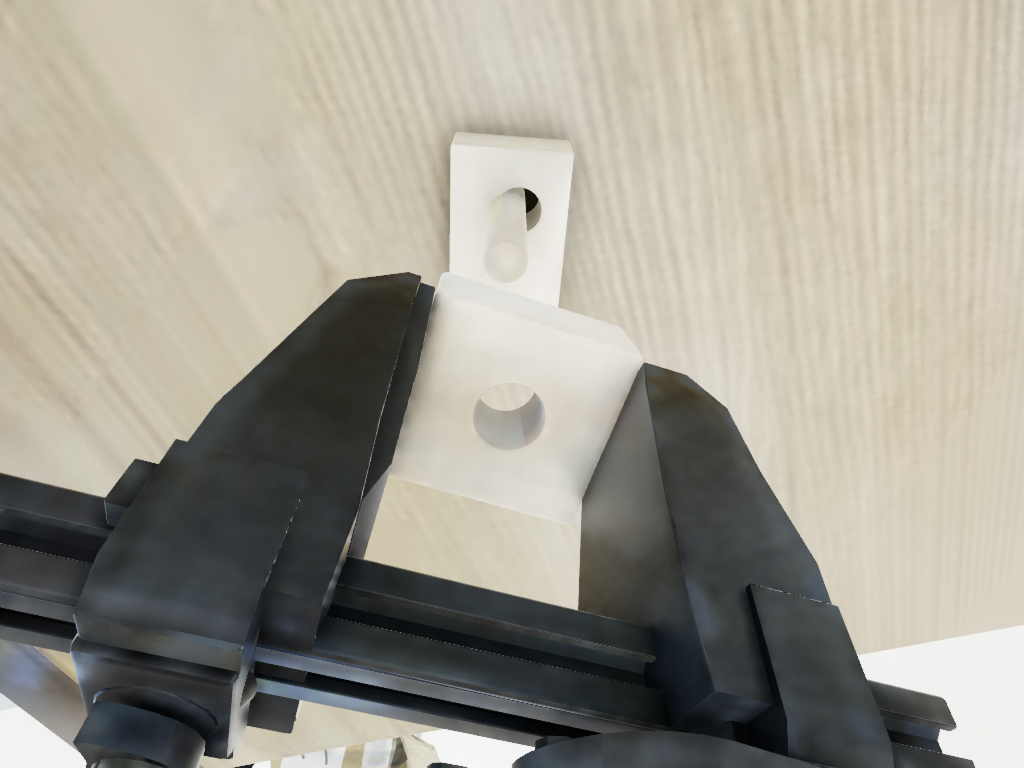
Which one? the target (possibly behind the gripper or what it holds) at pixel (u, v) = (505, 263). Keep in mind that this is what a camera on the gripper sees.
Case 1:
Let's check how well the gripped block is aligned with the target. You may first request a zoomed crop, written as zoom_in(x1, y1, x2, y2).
zoom_in(360, 180, 700, 520)
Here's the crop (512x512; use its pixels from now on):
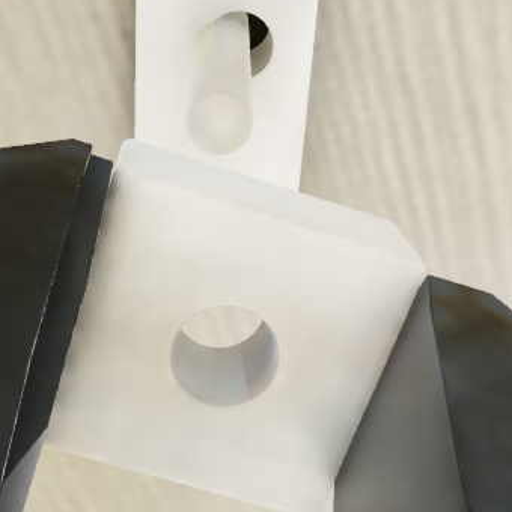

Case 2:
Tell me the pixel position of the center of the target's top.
(219, 125)

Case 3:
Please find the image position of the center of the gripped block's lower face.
(220, 304)

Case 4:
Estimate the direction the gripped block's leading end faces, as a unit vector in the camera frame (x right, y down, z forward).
[-0.05, -0.35, 0.94]

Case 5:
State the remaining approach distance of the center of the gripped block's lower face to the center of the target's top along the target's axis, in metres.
0.0340 m

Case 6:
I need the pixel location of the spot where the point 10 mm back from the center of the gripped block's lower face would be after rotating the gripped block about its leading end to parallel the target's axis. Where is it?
(219, 357)

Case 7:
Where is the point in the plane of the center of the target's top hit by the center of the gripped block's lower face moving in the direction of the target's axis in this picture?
(223, 173)

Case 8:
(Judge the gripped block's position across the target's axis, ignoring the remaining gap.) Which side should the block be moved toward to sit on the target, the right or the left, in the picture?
left

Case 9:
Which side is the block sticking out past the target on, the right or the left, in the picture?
right

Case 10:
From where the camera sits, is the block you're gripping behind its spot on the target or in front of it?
Behind

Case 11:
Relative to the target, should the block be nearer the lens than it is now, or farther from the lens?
Nearer

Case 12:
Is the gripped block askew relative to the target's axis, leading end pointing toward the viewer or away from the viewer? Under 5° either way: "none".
Away

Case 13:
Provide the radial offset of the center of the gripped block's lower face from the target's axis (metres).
0.0071
